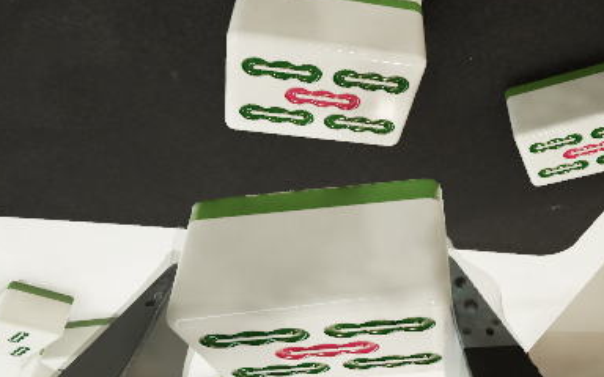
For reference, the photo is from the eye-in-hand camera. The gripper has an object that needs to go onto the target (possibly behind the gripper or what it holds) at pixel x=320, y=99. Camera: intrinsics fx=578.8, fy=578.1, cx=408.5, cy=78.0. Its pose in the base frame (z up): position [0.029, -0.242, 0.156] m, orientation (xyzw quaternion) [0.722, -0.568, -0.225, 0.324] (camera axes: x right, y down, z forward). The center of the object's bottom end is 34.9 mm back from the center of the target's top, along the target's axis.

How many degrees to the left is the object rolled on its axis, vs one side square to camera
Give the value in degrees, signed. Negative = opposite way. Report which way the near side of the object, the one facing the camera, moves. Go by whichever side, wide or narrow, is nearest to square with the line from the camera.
13
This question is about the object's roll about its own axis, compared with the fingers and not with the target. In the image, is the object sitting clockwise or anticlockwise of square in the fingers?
anticlockwise
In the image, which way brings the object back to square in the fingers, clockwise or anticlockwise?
clockwise
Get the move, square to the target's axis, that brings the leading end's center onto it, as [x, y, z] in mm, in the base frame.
[-0.9, 4.3, 0.0]
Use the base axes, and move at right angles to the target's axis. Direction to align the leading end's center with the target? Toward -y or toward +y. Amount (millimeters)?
+y, 4.3 mm
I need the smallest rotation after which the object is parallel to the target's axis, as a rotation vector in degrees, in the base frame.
[0, -1, 0]
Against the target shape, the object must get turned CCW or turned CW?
CW
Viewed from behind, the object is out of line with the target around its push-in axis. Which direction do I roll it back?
Clockwise
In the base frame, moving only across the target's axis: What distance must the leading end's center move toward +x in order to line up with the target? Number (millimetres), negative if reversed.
-0.9
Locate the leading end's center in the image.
[332, 233]
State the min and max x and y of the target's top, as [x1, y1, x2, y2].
[222, 33, 428, 150]
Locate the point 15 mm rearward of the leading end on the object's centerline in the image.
[327, 310]
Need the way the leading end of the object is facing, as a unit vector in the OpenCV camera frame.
[-0.04, -0.72, 0.70]
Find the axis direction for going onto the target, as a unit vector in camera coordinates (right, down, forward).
[-0.04, -0.72, 0.69]
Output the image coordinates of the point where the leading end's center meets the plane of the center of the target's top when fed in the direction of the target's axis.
[339, 99]
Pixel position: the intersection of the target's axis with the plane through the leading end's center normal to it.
[309, 233]
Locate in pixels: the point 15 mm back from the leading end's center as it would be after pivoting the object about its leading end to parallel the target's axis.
[327, 311]
